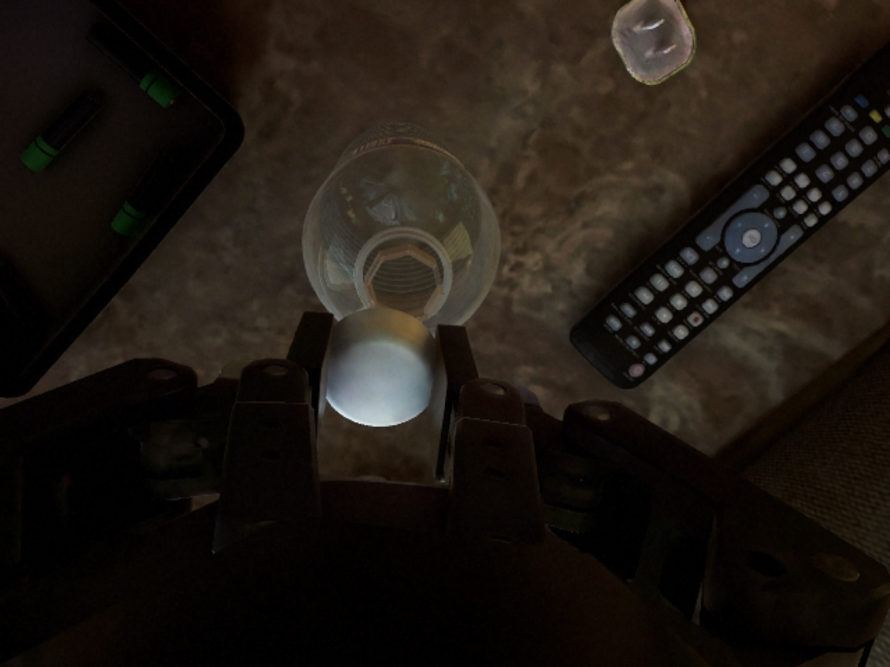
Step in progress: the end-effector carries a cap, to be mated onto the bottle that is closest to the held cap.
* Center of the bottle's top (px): x=404, y=289
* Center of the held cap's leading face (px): x=380, y=356
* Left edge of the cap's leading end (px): x=322, y=355
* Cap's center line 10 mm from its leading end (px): x=379, y=381
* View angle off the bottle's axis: 15.4°
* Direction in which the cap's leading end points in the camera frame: [-0.03, -0.54, 0.84]
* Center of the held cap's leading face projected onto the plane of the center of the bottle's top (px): x=382, y=316
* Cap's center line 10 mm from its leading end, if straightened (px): x=380, y=371
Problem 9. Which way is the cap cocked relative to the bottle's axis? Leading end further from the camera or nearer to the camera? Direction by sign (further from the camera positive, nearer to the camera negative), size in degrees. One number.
-14.4
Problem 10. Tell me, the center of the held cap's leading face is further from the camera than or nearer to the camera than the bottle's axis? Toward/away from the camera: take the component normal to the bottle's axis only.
Further
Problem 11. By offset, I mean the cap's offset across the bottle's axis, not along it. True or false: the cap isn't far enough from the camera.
False
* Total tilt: 14.4°
